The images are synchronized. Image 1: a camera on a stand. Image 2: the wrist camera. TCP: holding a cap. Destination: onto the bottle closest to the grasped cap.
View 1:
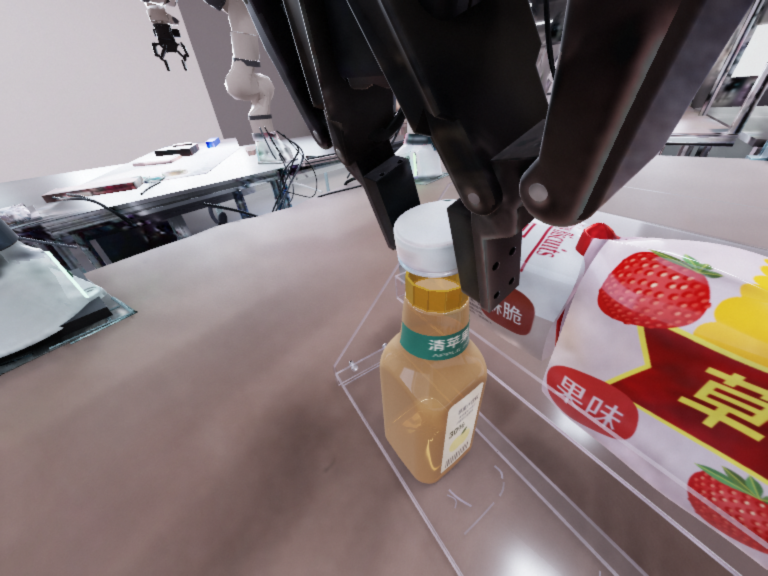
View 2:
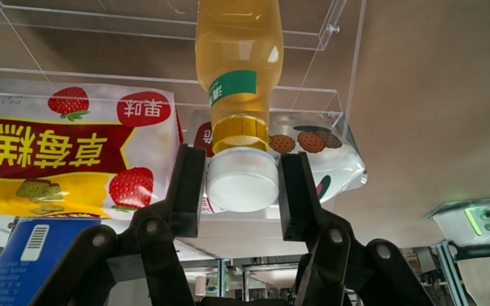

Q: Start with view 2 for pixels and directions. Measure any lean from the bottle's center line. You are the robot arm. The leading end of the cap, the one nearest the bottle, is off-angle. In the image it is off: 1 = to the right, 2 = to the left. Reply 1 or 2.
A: 1

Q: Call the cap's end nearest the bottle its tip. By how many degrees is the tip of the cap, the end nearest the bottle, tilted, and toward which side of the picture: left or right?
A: 2° to the right

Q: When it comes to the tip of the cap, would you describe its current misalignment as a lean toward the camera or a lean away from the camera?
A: Away

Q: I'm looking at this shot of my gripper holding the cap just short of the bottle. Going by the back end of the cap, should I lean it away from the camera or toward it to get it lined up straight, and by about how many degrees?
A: Away from the camera, 12°

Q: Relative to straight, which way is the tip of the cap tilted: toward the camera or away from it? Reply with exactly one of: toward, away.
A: away
